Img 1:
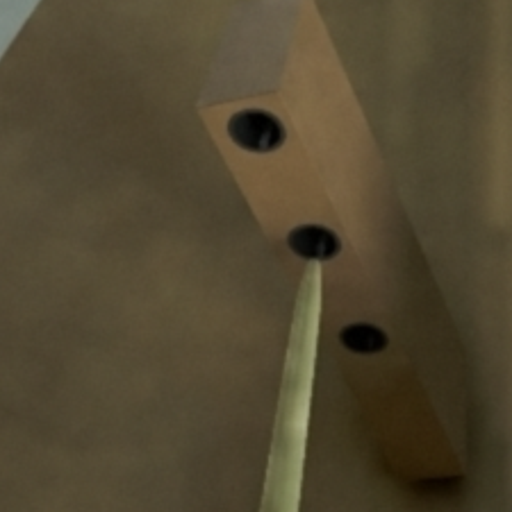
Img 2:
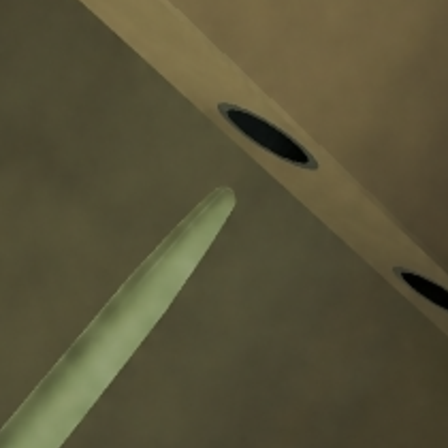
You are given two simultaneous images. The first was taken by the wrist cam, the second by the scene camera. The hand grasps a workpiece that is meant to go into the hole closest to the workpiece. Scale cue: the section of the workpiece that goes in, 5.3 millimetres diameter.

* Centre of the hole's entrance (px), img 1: [314, 242]
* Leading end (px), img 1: [314, 262]
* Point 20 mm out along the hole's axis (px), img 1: [302, 310]
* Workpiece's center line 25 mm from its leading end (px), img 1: [305, 326]
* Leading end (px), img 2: [229, 191]
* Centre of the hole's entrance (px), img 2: [267, 136]
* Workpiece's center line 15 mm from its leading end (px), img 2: [148, 291]
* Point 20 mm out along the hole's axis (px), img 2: [170, 289]
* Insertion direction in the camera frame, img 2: [0.52, -0.82, 0.25]
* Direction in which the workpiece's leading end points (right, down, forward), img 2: [0.55, -0.66, 0.51]
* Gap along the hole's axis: 0.80 cm
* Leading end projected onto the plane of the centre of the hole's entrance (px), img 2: [268, 130]
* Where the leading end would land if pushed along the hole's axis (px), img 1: [318, 236]
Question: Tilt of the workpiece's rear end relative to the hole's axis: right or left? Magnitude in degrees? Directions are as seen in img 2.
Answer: 6° left
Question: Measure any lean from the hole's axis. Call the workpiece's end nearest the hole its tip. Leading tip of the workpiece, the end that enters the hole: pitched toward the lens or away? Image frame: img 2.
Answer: Away
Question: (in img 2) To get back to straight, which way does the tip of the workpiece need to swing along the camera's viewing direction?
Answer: Toward the camera
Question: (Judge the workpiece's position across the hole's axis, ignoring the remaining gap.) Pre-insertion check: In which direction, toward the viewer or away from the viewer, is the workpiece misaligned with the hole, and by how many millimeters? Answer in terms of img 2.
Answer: Toward the viewer, 2.6 mm
